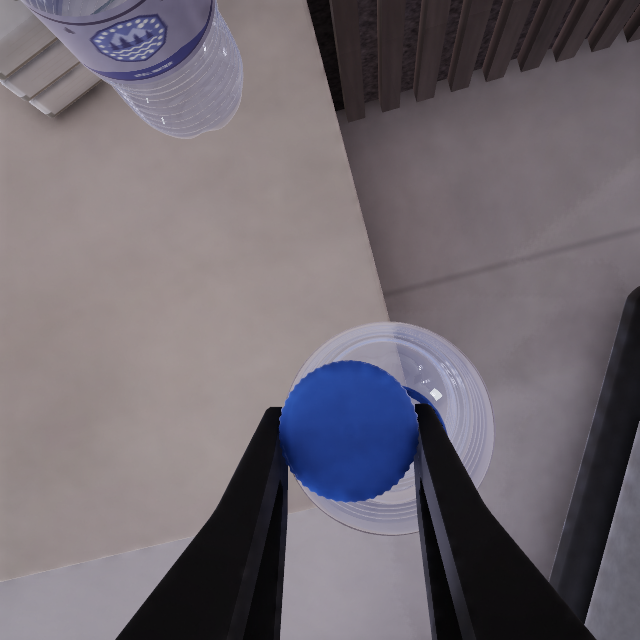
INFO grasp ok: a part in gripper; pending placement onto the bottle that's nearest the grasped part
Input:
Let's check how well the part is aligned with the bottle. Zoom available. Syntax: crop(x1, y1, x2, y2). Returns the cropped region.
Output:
crop(220, 280, 550, 610)
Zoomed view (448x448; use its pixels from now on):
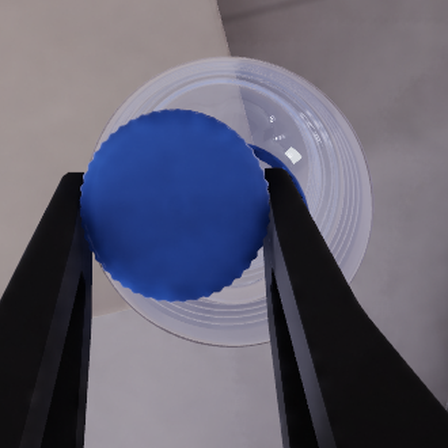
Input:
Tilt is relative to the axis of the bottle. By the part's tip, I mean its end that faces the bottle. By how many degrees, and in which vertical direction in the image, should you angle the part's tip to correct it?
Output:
3° up
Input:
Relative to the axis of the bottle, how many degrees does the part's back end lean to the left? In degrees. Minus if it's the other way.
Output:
-2
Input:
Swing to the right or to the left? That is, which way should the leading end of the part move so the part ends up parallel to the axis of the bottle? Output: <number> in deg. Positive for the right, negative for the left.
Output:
2
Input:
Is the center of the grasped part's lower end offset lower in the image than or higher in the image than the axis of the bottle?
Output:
higher
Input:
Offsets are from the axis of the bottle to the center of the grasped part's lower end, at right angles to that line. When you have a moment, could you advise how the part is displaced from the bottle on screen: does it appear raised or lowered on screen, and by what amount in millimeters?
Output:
Raised, 6.0 mm
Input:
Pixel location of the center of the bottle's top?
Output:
(230, 229)
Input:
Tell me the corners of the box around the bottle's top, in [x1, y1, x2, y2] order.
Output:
[158, 156, 303, 302]
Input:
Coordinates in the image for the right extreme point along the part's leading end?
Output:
(267, 201)
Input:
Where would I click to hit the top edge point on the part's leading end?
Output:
(175, 109)
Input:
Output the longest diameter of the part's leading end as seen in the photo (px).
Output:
185 px
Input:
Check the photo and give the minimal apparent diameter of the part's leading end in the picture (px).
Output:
181 px
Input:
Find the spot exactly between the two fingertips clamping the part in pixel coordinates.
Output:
(175, 190)
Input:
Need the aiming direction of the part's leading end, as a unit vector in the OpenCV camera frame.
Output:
[0.06, 0.12, 0.99]
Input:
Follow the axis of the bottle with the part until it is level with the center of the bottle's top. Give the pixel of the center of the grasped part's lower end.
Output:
(178, 194)
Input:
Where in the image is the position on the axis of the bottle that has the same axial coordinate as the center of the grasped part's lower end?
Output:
(231, 239)
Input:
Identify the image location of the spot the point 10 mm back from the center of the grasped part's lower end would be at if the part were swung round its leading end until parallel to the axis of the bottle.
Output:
(172, 207)
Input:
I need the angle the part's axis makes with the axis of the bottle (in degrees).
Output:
3 degrees
